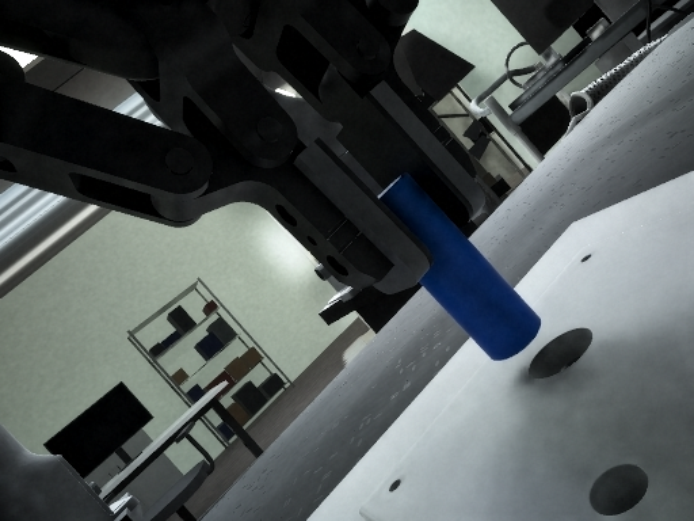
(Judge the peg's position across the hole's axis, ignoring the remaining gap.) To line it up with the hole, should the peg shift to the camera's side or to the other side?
the camera's side
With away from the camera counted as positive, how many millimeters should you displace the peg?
-5.8 mm
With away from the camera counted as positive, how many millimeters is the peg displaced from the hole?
5.8 mm
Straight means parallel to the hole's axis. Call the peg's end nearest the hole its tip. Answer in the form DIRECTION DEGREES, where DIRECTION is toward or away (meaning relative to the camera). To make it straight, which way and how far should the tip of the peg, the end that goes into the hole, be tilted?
toward 4.2
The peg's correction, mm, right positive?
5.7 mm
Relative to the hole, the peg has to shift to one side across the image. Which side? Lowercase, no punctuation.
right
